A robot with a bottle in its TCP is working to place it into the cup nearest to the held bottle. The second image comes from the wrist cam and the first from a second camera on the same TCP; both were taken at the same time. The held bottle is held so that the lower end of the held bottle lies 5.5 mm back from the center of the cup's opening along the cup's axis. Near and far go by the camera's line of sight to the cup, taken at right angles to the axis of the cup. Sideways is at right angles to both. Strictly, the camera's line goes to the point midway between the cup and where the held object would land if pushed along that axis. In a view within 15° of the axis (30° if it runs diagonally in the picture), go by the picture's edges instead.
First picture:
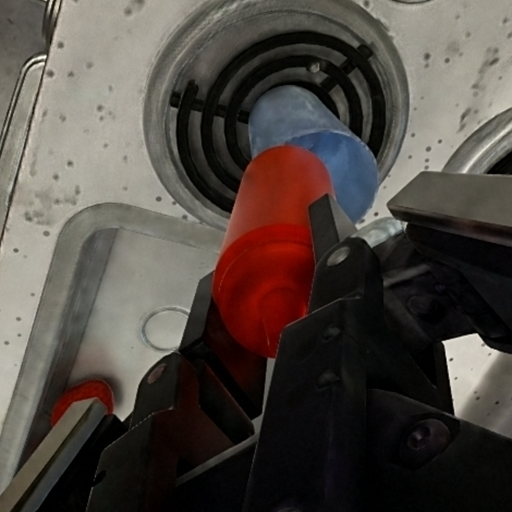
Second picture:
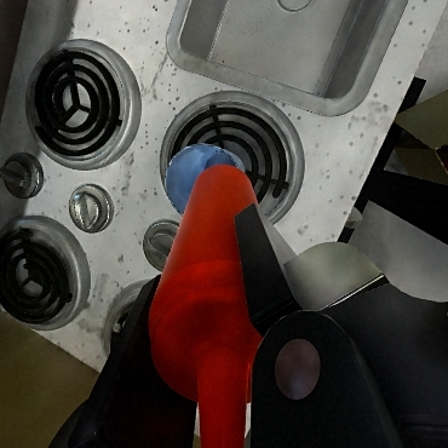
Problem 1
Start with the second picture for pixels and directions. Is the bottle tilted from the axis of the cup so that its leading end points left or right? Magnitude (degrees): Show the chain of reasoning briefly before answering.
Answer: Leading end at (222,191)
50 mm back along its center line: (222,244)
If it were straight, that would be at (195,221)
The difference has a component of 26.2 px right
At about 2.73 px/mm, that's 26.2 / 2.73 = 9.6 mm
Its rear end leans asin(9.6 / 50) = 11° that way, so its leading end points left
=> 11° left
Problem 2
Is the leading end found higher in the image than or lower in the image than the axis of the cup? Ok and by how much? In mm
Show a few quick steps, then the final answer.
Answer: Leading end at (222,191), cup at (202,183)
Gap along the axis ≈ 5.5 mm
Pushed straight in, it lands at (224,190)
Its miss has a component of 5.6 px toward the bottom of the picture
Scale that way ≈ 1.67 px/mm
Offset = 5.6 / 1.67 = 3.4 mm
=> 3.4 mm lower
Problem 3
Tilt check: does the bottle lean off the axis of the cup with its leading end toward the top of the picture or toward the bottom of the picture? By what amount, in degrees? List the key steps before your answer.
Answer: Leading end at (222,191)
50 mm back along its center line: (222,244)
If it were straight, that would be at (195,221)
The difference has a component of 23.0 px toward the bottom of the picture
At about 2.74 px/mm, that's 23.0 / 2.74 = 8.4 mm
Its rear end leans asin(8.4 / 50) = 10° that way, so its leading end points toward the top of the picture
=> 10° up
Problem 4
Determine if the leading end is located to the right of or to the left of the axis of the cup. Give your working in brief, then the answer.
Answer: Leading end at (222,191), cup at (202,183)
Gap along the axis ≈ 5.5 mm
Pushed straight in, it lands at (224,190)
Its miss has a component of 22.3 px right
Scale that way ≈ 1.64 px/mm
Offset = 22.3 / 1.64 = 13.6 mm
=> right
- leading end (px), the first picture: (286,188)
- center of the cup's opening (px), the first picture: (318,187)
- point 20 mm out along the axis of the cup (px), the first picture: (331,213)
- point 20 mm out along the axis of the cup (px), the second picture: (191,190)
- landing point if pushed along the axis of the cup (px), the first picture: (283,181)
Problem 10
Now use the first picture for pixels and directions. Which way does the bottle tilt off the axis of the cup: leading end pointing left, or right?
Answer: right
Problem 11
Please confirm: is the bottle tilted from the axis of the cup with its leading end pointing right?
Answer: yes
